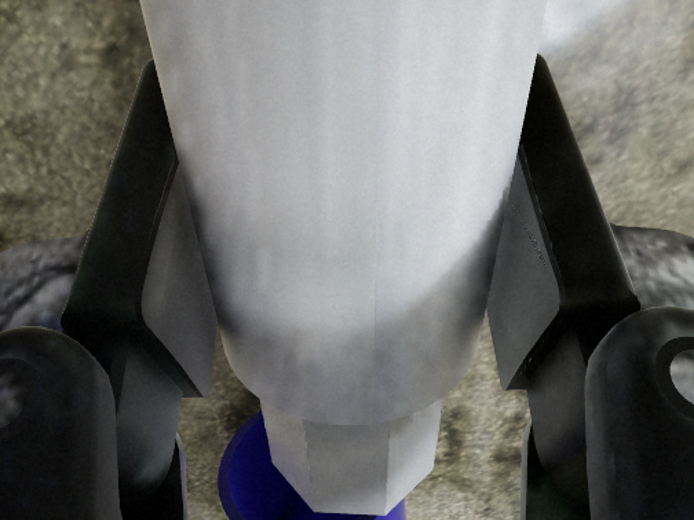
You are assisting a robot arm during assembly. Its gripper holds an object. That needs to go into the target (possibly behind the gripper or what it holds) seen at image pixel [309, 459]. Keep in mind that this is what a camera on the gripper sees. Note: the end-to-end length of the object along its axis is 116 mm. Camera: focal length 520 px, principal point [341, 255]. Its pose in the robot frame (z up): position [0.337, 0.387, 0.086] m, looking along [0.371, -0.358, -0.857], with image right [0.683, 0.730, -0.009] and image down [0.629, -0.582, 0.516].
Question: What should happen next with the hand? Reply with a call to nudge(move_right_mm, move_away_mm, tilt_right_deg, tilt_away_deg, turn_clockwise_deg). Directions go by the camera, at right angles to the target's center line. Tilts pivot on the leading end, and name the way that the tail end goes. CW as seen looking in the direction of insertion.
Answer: nudge(-9.0, 3.2, -4, 8, 0)
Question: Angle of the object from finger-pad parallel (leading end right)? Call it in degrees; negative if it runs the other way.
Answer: 0.1
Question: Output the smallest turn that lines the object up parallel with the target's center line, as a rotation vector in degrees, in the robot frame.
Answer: [-4, -6, 5]
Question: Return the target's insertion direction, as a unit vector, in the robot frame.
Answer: [0.80, -0.60, 0.00]
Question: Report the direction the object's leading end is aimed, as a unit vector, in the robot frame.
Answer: [0.74, -0.66, -0.12]
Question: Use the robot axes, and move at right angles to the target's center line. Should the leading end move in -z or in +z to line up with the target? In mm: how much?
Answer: 1.5 mm -z
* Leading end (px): [353, 437]
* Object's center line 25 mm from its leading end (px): [351, 345]
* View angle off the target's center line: 38.9°
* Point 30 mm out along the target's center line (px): [283, 342]
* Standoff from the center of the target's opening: 7.4 mm
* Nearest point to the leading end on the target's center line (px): [303, 434]
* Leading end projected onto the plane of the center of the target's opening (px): [357, 463]
